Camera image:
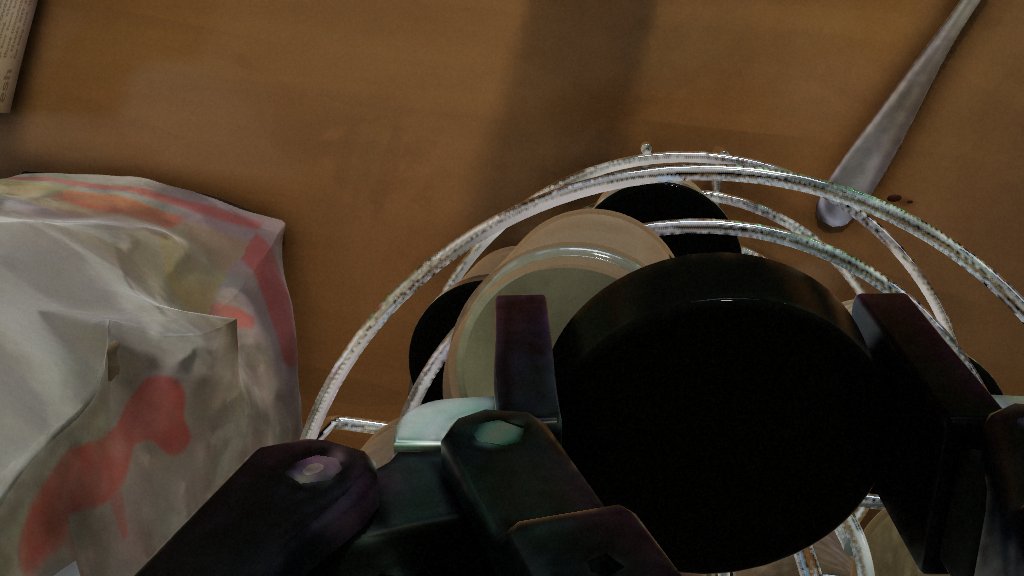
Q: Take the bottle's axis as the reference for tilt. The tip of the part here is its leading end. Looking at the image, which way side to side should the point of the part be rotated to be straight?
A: Right
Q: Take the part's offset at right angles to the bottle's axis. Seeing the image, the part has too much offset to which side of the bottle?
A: The right
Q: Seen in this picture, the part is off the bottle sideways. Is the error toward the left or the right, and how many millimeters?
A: Toward the right, 20.4 mm
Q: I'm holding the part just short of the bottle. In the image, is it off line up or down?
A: up
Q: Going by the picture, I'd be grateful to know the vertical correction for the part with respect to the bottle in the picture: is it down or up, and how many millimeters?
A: Down, 4.9 mm
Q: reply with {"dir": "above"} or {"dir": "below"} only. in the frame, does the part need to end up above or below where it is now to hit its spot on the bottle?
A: {"dir": "below"}
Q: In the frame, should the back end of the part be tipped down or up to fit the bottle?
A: up
